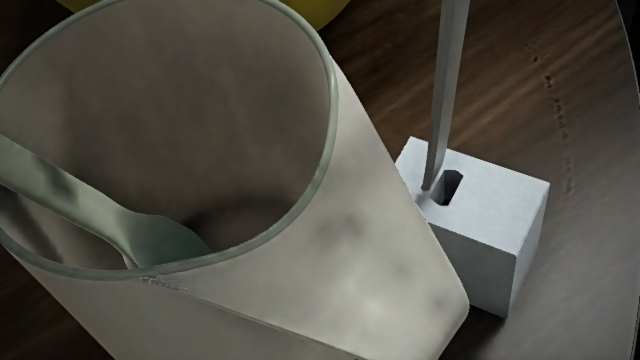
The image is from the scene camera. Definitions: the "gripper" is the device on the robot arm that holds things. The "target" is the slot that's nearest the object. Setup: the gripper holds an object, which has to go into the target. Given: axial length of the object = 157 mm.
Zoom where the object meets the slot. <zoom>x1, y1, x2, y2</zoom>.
<zoom>370, 70, 510, 210</zoom>
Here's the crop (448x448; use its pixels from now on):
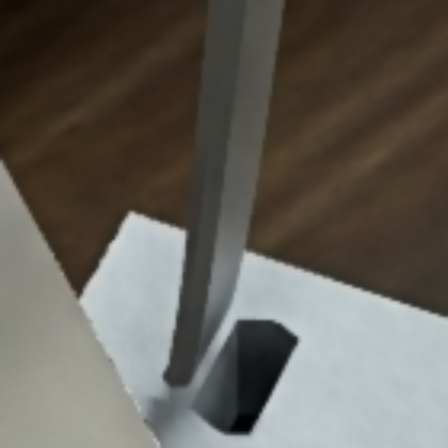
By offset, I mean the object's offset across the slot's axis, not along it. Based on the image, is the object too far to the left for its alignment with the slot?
Yes
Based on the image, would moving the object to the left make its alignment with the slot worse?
Yes
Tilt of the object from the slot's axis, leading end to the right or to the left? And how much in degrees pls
Left, 5 degrees
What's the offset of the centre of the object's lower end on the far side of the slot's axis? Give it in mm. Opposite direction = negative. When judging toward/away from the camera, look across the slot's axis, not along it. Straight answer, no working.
0.6
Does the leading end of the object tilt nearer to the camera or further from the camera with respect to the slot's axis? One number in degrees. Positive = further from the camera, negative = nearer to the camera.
4
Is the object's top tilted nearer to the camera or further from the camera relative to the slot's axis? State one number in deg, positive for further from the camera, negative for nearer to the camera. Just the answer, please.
-4
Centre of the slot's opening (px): (244, 374)
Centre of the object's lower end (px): (195, 347)
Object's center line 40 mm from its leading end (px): (231, 69)
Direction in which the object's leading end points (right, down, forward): [0.06, 0.51, 0.86]
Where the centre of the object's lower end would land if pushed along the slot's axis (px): (195, 369)
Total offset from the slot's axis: 4.3 mm
